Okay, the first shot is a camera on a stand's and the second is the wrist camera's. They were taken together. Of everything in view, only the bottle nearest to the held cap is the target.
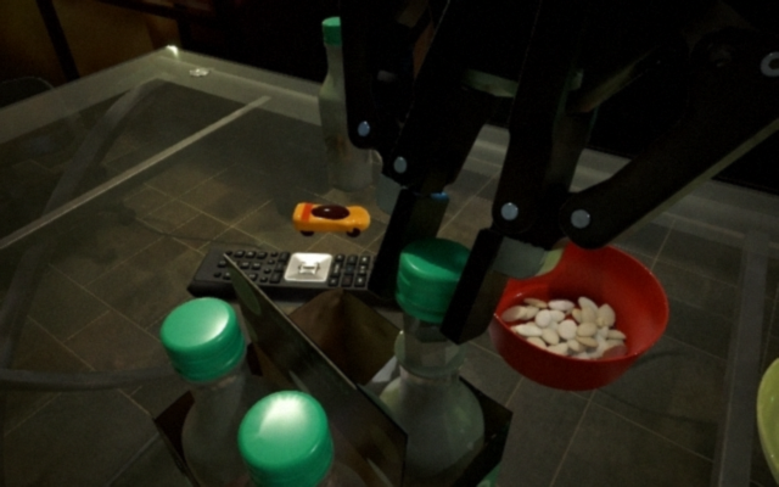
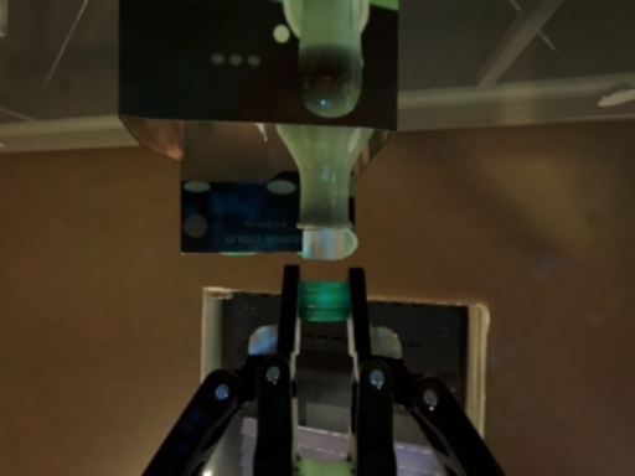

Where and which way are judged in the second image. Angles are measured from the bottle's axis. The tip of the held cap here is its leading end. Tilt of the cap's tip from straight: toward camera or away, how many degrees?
Away, 11°
